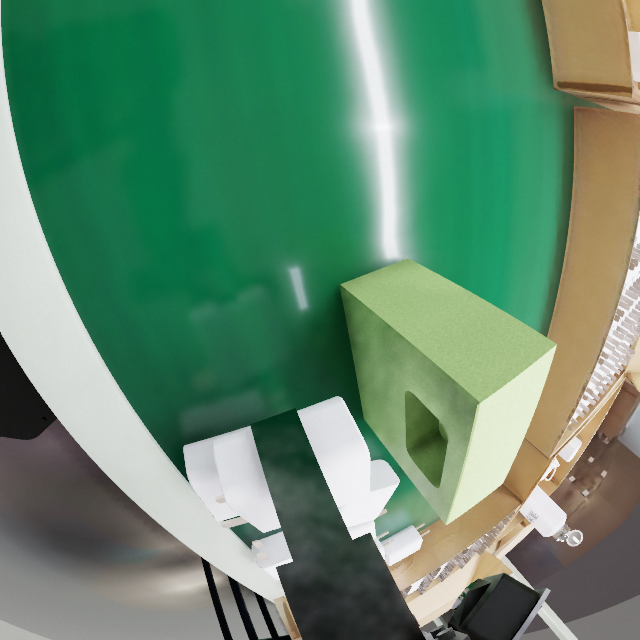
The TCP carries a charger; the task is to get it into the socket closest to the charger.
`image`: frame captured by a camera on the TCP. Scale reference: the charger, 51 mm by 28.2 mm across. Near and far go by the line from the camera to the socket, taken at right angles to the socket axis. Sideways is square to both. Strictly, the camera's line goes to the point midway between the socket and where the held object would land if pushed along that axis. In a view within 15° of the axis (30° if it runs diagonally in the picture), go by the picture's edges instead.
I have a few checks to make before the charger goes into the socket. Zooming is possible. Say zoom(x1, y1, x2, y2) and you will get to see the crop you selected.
zoom(110, 290, 460, 640)
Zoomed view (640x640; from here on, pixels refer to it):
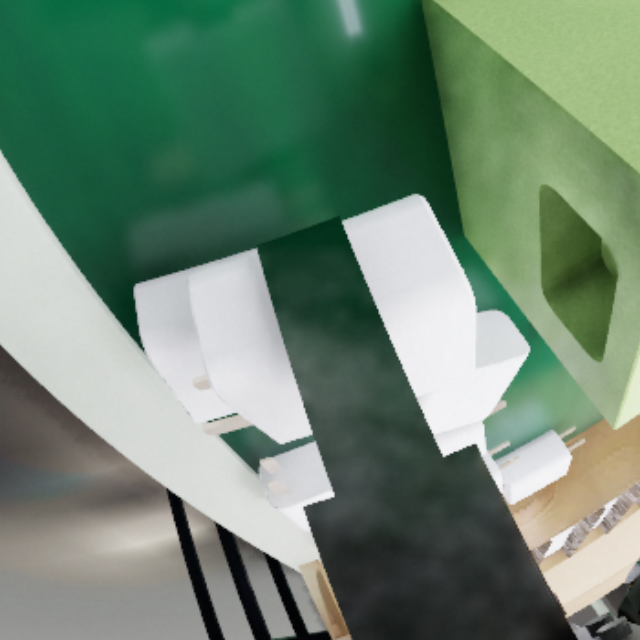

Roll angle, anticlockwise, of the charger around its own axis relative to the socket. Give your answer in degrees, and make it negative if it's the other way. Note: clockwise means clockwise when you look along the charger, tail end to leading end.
-9.2

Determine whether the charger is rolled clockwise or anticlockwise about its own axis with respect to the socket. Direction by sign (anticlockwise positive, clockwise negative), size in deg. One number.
-9.2

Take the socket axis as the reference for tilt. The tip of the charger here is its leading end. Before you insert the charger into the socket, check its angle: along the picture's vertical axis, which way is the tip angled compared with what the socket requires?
Down

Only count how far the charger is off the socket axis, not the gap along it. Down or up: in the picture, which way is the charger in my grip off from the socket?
up

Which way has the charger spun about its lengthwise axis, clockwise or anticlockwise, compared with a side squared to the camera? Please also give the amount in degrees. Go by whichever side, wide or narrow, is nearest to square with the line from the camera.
23.8° anticlockwise

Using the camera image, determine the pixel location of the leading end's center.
(450, 292)

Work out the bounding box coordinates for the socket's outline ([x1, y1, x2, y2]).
[538, 172, 620, 370]

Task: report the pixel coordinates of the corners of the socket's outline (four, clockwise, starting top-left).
(538, 172), (620, 257), (600, 370), (541, 296)

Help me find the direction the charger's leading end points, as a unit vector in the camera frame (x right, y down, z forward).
[0.93, -0.32, 0.18]

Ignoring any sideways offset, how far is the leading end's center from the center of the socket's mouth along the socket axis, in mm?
28.0 mm

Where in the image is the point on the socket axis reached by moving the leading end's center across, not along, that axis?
(471, 339)

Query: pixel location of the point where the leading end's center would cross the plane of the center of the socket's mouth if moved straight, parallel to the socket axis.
(556, 234)
